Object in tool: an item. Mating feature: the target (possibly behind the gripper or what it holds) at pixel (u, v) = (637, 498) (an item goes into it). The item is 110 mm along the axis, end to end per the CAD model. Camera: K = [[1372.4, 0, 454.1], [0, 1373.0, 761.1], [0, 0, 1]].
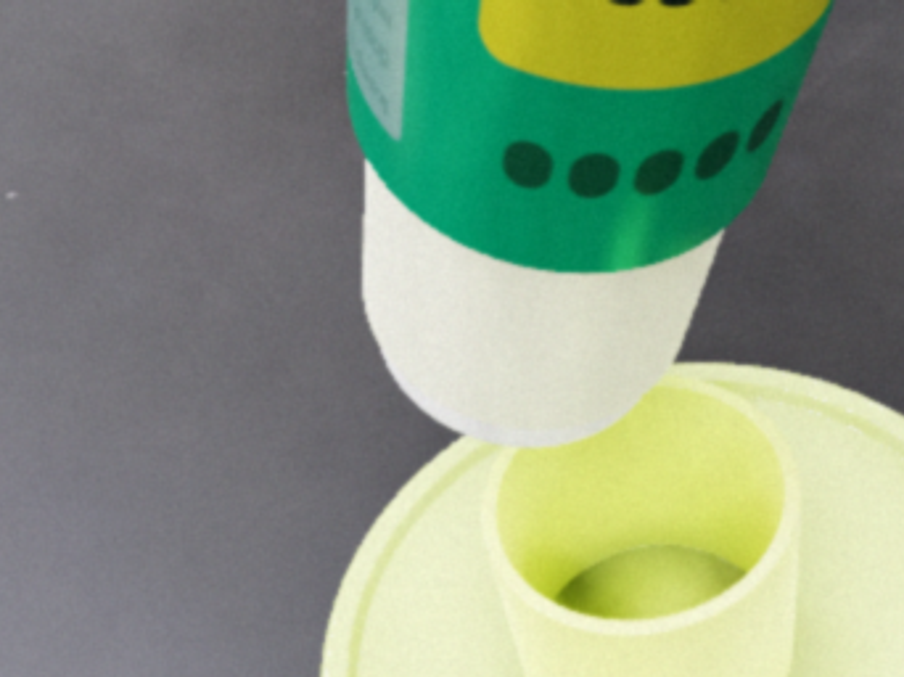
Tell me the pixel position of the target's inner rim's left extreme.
[495, 524]
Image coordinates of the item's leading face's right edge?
[660, 321]
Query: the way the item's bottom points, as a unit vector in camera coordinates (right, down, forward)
[-0.08, 0.34, 0.94]
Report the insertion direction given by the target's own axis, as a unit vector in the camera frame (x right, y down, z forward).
[0.19, 0.44, 0.88]
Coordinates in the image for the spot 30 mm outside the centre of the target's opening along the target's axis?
[609, 260]
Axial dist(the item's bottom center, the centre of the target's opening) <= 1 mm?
No
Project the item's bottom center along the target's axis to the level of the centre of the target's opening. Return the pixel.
[549, 474]
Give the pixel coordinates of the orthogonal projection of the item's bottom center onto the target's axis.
[620, 351]
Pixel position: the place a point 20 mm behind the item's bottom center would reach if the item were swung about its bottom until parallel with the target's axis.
[479, 130]
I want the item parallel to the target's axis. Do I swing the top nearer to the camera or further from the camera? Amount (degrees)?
8° further
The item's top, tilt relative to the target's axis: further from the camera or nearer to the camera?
Nearer
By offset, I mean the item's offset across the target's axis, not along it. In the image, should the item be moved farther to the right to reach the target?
Yes
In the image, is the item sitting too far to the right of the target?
No
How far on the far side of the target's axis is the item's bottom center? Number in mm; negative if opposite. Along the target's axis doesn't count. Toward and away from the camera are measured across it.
+5
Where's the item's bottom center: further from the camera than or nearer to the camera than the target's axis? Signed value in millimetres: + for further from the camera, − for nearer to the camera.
+5
